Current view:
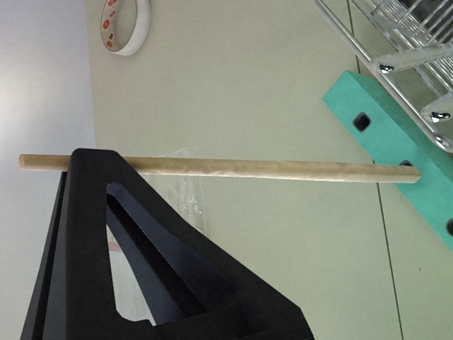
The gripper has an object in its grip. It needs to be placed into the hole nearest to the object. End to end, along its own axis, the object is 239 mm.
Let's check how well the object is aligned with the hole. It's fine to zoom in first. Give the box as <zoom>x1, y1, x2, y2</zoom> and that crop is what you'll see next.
<zoom>353, 130, 453, 230</zoom>
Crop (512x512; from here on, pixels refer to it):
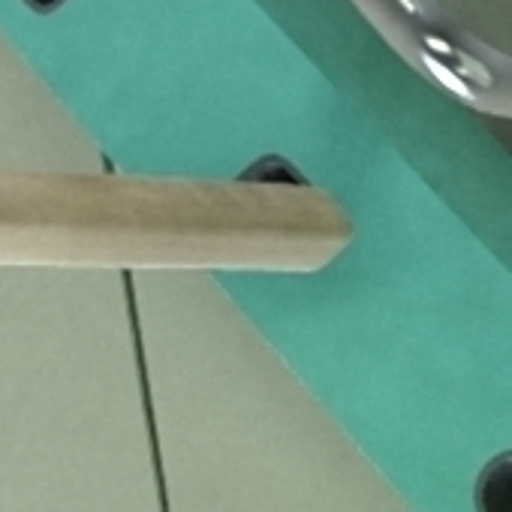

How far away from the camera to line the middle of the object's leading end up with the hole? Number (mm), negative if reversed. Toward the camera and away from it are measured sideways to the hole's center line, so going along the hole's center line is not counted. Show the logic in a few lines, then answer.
Leading end at [315, 228], hole at [269, 210]
Gap along the axis ≈ 5.8 mm
Pushed straight in, it lands at [335, 229]
Its miss has a component of 67.1 px toward the camera
Scale that way ≈ 7.9 px/mm
Offset = 67.1 / 7.9 = 8.5 mm
Answer: 8.5

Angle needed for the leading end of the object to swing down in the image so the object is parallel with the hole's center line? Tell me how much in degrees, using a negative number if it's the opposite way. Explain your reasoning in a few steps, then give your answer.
Leading end at [315, 228]
50 mm back along its center line: [104, 221]
If it were straight, that would be at [121, 220]
The difference has a component of 2.2 px down in the image
At about 9.29 px/mm, that's 2.2 / 9.29 = 0.2 mm
Its back end leans asin(0.2 / 50) = 0° that way
Answer: 0

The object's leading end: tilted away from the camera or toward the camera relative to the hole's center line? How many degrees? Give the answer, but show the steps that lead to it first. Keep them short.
If it were straight, the object would be seen about 23° from end-on
It's seen about 25° from end-on
Its back end leans 25 - 23 = 2° away from the camera, so its leading end points toward the camera
Answer: Toward, 2°

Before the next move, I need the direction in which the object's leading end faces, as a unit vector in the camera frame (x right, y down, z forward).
[0.73, 0.02, 0.68]
